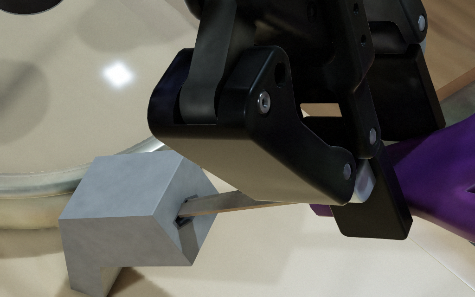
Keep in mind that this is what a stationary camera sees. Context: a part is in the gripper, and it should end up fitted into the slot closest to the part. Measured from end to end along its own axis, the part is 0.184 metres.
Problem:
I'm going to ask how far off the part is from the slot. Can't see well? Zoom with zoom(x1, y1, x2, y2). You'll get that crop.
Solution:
zoom(100, 130, 260, 290)
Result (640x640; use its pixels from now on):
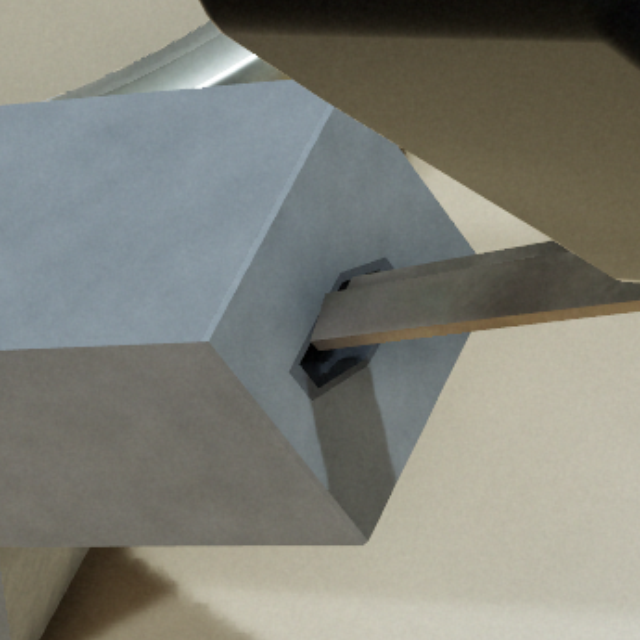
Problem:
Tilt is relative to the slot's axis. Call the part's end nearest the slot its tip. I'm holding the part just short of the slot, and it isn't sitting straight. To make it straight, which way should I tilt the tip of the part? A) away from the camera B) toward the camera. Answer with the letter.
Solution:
B
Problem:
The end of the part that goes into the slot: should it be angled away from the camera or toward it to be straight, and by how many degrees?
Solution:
Toward the camera, 3°
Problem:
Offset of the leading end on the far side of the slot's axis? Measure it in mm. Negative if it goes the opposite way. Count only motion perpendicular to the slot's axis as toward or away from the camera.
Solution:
-3.7
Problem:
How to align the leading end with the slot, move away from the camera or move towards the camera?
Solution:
Away
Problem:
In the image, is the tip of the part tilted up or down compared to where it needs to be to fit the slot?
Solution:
down
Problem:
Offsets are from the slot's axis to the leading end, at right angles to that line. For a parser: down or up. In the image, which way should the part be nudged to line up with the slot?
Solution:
down
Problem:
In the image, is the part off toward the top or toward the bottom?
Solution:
Top
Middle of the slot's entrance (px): (349, 328)
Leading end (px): (328, 314)
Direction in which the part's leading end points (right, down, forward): [-0.76, 0.15, 0.63]
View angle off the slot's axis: 51°
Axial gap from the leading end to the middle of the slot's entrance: 0.5 mm
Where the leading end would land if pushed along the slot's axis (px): (323, 314)
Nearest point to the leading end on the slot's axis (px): (354, 328)
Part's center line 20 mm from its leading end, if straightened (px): (499, 306)
